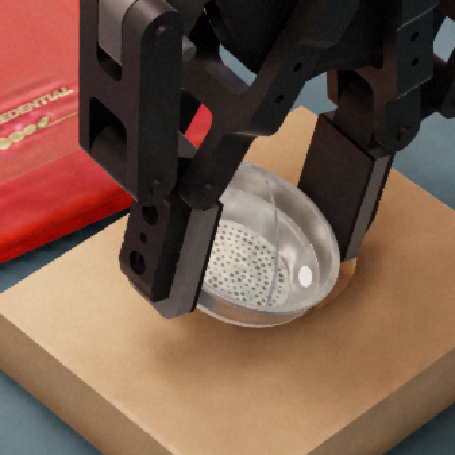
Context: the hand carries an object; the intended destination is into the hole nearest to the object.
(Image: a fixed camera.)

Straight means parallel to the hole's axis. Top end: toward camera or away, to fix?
away

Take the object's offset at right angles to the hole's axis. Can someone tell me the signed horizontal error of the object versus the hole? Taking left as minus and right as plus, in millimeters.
-9 mm

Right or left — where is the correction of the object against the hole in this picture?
Right

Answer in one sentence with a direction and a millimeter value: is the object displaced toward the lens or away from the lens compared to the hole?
It is displaced 16 mm toward the lens.

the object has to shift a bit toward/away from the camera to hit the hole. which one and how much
away, 16 mm

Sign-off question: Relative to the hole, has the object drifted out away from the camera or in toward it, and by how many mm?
In toward the camera, 16 mm

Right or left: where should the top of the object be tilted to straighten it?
left
